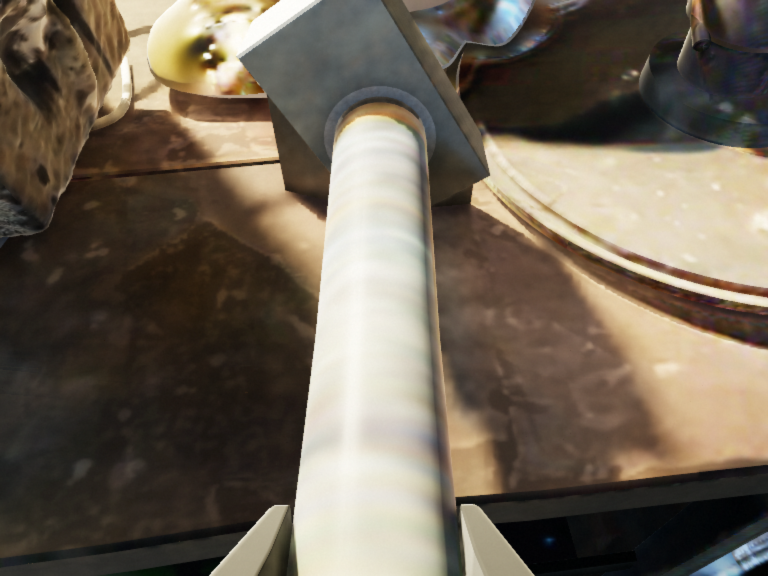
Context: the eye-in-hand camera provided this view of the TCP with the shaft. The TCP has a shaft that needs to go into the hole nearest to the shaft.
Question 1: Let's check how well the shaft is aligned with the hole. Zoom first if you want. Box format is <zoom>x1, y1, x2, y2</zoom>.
<zoom>140, 0, 600, 460</zoom>
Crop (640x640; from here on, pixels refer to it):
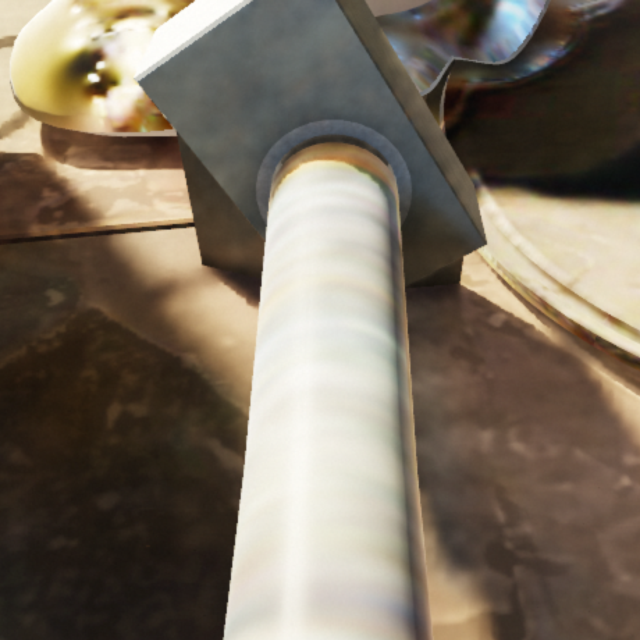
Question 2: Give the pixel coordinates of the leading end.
(334, 198)
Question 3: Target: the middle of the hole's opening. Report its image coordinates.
(333, 194)
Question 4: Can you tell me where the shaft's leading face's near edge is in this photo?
(335, 140)
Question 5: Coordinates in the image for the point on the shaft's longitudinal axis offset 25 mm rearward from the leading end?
(333, 267)
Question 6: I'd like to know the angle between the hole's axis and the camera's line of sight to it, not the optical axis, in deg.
28
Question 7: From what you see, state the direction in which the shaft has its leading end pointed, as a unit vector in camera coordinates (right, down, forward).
[0.00, -0.71, 0.70]
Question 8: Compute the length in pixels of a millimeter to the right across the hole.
4.4
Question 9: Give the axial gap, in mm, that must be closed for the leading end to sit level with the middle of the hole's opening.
6 mm
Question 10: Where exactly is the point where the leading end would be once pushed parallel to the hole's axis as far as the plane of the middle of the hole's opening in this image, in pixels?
(334, 185)
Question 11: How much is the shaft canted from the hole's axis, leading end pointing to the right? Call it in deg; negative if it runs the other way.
0
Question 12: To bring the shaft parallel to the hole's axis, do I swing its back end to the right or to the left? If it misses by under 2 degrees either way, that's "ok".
ok
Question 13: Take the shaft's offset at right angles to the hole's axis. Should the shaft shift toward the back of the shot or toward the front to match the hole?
Toward the back
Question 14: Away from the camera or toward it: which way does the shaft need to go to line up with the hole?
away
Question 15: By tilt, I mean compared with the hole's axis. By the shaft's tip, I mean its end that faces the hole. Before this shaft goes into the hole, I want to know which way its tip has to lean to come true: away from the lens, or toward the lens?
Away from the lens
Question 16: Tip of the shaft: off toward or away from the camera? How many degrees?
Toward, 4°
